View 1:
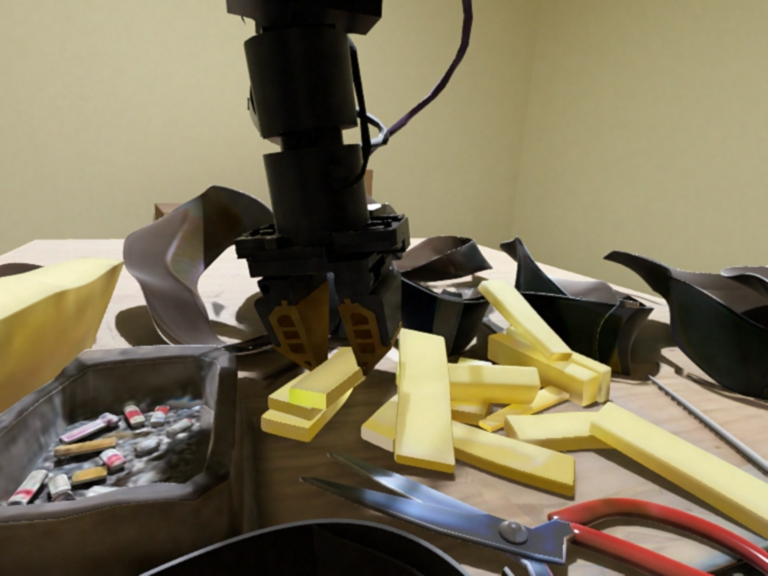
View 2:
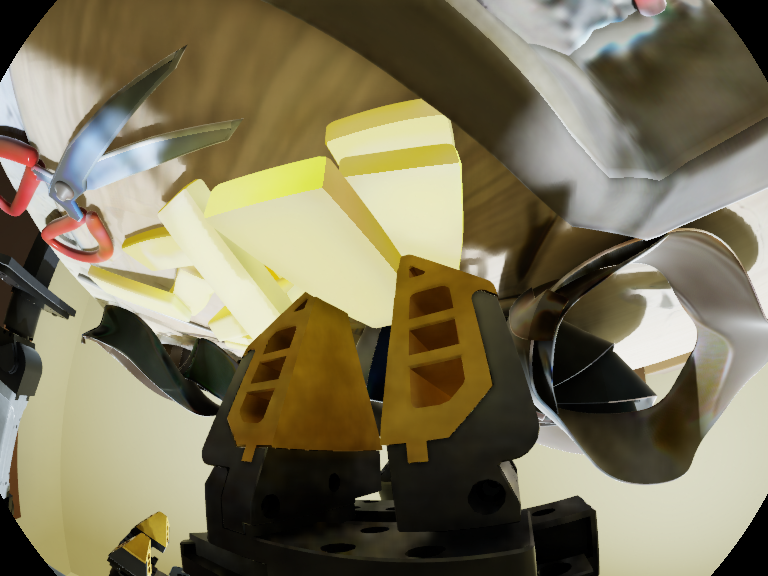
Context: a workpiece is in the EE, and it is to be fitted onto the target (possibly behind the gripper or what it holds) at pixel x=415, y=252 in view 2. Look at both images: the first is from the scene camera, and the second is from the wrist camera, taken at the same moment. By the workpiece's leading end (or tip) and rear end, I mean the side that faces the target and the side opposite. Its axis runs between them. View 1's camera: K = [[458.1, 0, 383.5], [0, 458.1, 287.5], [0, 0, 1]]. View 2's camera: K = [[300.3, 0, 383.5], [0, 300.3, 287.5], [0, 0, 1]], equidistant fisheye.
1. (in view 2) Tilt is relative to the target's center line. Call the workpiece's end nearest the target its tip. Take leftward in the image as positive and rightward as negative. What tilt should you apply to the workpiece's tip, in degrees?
-10°
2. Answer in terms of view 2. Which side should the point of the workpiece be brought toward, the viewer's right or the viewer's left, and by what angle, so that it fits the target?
The viewer's right, 10°
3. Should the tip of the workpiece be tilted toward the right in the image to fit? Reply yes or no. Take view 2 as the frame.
yes
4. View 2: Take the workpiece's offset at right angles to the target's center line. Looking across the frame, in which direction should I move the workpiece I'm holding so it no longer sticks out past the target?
To the right.
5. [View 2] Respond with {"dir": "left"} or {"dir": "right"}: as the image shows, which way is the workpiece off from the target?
{"dir": "left"}
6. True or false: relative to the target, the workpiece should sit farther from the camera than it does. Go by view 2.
True
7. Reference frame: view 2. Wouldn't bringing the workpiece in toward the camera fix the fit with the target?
No
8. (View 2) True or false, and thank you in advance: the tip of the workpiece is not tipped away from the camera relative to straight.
True
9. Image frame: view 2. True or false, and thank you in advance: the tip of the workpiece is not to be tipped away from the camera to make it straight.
False
